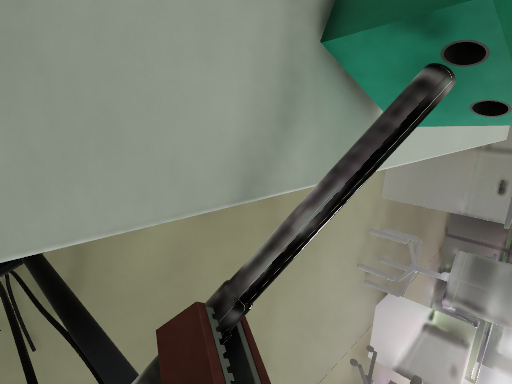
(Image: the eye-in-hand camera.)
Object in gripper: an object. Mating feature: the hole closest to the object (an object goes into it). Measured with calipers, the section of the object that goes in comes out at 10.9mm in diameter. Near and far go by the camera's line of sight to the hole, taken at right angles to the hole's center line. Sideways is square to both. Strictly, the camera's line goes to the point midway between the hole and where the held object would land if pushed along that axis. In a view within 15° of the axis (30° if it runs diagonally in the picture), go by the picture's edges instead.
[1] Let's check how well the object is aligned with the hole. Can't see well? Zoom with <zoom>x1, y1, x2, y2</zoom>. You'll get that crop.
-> <zoom>292, 0, 512, 220</zoom>
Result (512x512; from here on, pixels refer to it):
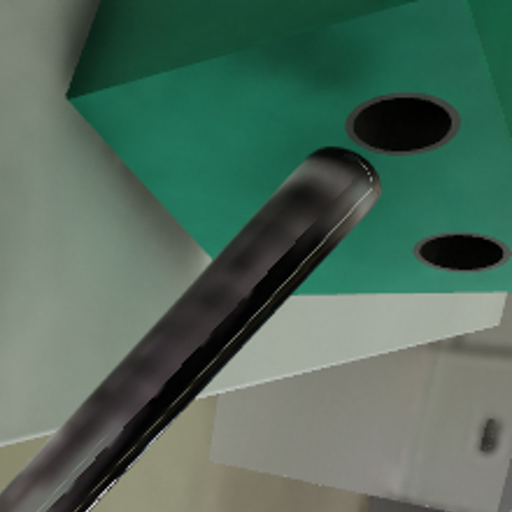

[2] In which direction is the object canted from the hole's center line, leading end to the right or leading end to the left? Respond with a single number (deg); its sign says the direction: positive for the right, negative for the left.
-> 24

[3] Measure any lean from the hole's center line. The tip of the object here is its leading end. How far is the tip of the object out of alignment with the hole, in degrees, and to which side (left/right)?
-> 24 degrees, right

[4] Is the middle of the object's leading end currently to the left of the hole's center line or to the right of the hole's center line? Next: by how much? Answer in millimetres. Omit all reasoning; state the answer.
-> 4.3 mm left

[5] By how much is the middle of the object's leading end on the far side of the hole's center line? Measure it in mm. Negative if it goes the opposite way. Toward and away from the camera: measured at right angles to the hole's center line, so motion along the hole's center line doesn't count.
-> -4.9

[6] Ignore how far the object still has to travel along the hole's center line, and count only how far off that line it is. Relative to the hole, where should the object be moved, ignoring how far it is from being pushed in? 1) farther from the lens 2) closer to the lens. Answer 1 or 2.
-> 1

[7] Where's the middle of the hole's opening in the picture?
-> (400, 125)

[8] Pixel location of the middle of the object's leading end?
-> (350, 169)

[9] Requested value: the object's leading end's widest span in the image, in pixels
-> 82

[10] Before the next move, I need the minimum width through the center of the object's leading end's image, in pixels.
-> 46

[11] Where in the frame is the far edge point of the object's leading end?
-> (344, 191)

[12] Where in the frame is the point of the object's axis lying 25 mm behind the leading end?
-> (220, 310)

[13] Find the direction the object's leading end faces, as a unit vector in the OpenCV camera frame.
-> [0.66, -0.74, -0.09]

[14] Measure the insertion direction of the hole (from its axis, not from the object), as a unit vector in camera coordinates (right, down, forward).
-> [0.35, -0.93, 0.10]

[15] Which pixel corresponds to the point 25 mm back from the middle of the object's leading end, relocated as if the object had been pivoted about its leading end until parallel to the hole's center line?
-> (296, 340)

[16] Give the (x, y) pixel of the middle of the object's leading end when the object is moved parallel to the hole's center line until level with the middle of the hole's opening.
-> (372, 100)

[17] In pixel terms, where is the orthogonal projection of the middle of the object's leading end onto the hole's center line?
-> (379, 193)

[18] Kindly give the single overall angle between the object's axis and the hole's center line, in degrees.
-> 24
